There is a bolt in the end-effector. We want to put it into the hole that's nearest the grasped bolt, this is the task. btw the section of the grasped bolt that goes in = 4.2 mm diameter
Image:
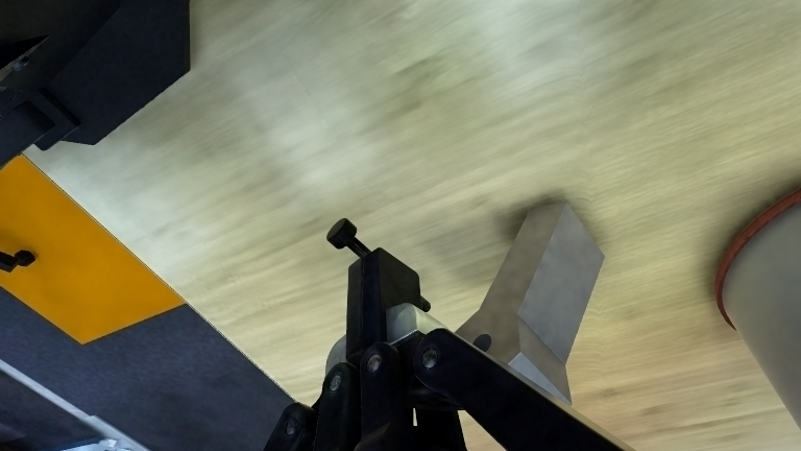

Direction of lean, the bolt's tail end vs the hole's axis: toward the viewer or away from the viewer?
away
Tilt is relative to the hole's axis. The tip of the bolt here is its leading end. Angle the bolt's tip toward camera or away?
away
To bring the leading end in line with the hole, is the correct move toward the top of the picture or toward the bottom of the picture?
up
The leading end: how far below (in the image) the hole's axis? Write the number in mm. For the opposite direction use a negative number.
4.6
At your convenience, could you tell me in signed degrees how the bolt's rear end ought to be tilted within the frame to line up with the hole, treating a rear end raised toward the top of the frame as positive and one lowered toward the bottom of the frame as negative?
+2°
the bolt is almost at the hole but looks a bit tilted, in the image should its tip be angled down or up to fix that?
its tip should be angled down.
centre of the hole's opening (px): (481, 344)
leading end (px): (427, 308)
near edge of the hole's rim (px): (487, 349)
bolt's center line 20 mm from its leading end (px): (391, 276)
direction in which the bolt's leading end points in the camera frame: [0.67, 0.63, 0.39]
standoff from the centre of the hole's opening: 31.3 mm
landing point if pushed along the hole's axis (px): (475, 353)
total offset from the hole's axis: 4.7 mm
